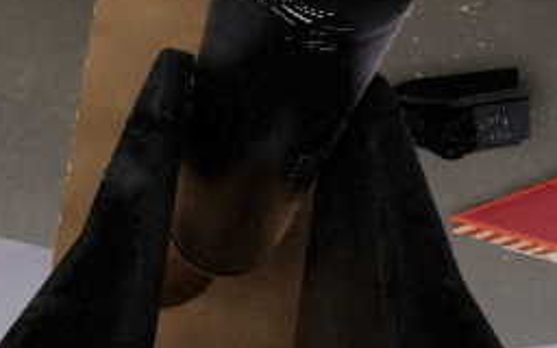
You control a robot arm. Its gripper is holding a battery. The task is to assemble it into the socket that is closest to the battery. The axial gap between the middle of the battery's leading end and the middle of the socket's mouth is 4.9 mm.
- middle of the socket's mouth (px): [161, 248]
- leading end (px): [222, 225]
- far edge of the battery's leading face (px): [211, 174]
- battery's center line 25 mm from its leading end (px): [248, 155]
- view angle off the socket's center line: 19.0°
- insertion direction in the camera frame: [0.08, 0.44, 0.90]
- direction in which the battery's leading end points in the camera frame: [-0.09, 0.47, 0.88]
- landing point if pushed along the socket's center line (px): [223, 235]
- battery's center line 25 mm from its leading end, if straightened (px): [217, 161]
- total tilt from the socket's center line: 9.8°
